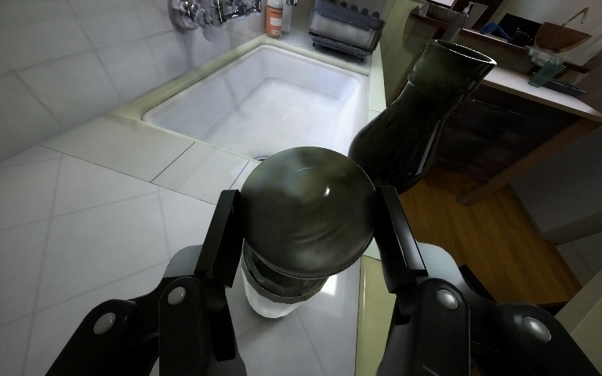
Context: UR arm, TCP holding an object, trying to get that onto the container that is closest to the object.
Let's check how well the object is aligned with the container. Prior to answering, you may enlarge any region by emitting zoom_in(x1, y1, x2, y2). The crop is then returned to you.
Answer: zoom_in(190, 126, 440, 376)
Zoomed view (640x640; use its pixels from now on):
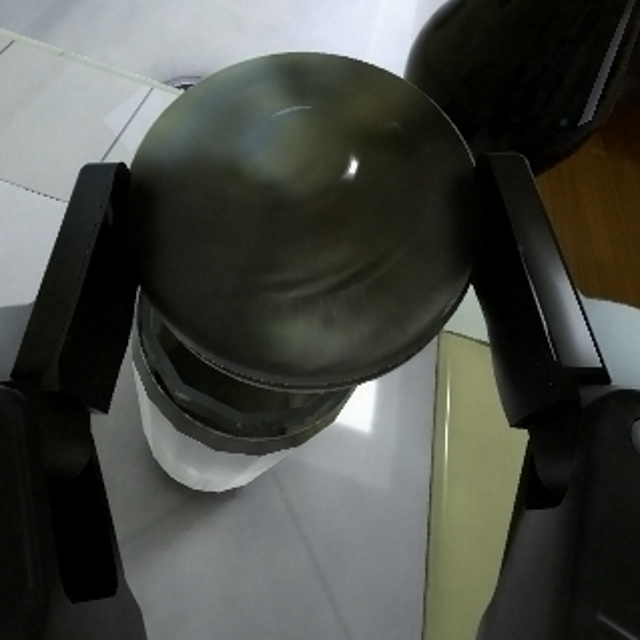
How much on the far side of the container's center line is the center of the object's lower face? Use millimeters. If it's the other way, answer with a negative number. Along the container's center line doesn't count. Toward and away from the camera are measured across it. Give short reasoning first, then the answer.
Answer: Lower end at (301, 211), container at (263, 290)
Gap along the axis ≈ 35.0 mm
Pushed straight on, it lands at (272, 282)
Its miss has a component of 11.7 px away from the camera
Scale that way ≈ 3.58 px/mm
Offset = 11.7 / 3.58 = 3.3 mm
So: 3.3
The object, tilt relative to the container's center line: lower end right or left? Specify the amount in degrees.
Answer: Right, 11°
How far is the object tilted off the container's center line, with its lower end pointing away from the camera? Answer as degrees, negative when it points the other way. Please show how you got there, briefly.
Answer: Lower end at (301, 211)
20 mm back along its center line: (299, 159)
If it were straight, that would be at (326, 150)
The difference has a component of 15.5 px towards the camera
At about 4.32 px/mm, that's 15.5 / 4.32 = 3.6 mm
Its upper end leans asin(3.6 / 20) = 10° that way, so its lower end points away from the camera
So: 10
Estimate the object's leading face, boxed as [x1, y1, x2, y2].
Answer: [138, 87, 471, 392]
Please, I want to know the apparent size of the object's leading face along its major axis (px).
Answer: 333 px
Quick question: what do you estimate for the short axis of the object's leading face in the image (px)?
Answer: 305 px
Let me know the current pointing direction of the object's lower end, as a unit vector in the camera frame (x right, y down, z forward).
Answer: [0.05, 0.54, 0.84]
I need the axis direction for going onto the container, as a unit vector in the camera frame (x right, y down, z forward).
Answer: [-0.19, 0.62, 0.76]
